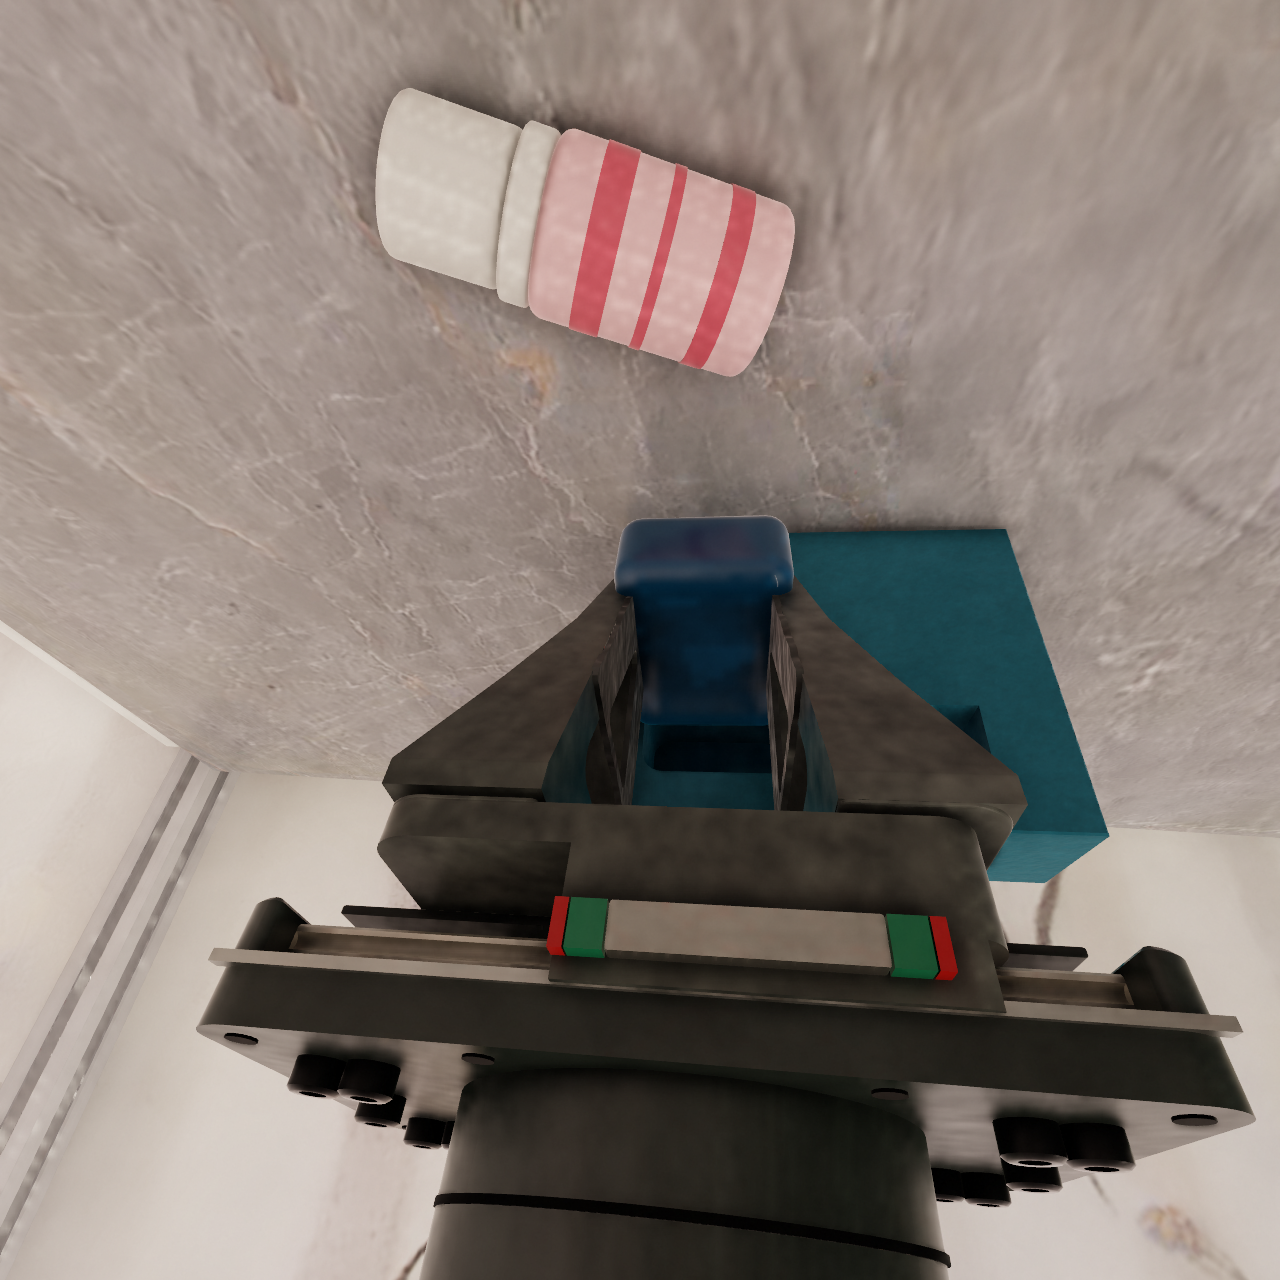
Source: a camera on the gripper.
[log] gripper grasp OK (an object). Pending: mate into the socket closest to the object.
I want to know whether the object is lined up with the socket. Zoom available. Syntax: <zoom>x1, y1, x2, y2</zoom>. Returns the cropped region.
<zoom>490, 450, 880, 840</zoom>
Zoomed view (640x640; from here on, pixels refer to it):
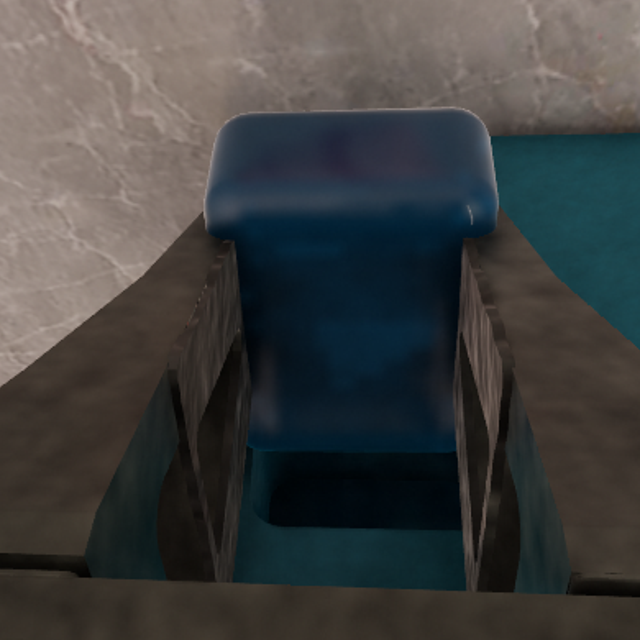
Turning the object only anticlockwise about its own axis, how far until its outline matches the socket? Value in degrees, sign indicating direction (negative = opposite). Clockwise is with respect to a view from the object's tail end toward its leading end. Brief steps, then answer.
Across its leading end, its midline runs from (248, 409) to (463, 410)
Matched to the socket, that would run from (248, 408) to (463, 410)
So it's rolled about 0°
So: 0
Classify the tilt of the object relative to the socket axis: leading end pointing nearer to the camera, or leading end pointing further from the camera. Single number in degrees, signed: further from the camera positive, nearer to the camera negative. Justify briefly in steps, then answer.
If it were straight, the object would be seen about 30° from end-on
It's seen about 41° from end-on
Its tail end leans 41 - 30 = 11° further from the camera, so its leading end points nearer to the camera
So: -11
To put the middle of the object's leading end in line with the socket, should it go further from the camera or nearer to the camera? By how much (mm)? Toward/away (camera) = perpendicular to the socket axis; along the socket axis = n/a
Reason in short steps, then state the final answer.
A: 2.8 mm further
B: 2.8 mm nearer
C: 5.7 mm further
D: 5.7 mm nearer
Leading end at (354, 409), socket at (370, 459)
Gap along the axis ≈ 5.7 mm
Pushed straight in, it lands at (355, 427)
Its miss has a component of 32.0 px further from the camera
Scale that way ≈ 5.64 px/mm
Offset = 32.0 / 5.64 = 5.7 mm
So: D
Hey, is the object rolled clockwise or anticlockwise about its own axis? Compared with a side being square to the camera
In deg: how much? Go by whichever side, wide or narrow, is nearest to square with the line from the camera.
1° clockwise
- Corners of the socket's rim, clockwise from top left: (257, 395), (487, 397), (496, 531), (247, 525)
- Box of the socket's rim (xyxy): [247, 395, 496, 531]
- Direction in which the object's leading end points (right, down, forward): [0.08, 0.72, 0.69]
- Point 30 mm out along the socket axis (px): (370, 354)
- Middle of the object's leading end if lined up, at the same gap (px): (370, 442)
